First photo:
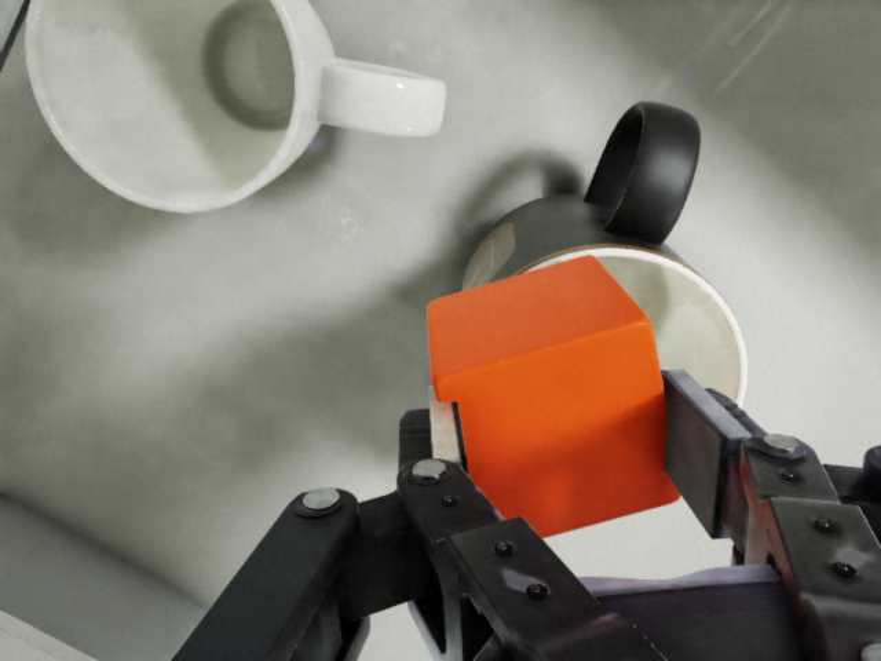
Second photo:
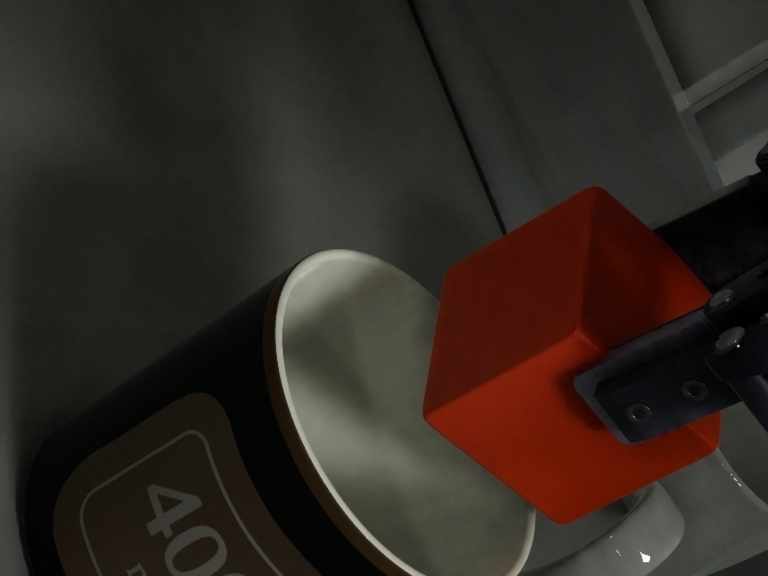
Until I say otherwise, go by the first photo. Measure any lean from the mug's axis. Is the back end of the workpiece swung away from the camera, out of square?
Yes

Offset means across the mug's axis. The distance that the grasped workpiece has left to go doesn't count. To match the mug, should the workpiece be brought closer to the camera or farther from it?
Farther

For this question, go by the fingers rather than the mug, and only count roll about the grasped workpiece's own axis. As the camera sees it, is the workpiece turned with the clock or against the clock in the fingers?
against

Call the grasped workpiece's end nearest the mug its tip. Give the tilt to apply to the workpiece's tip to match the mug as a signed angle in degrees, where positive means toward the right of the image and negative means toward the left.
+5°

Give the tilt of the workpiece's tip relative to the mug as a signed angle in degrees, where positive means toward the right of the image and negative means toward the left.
-5°

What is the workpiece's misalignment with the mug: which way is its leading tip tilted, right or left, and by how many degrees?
Left, 5 degrees

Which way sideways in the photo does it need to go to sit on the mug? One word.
right
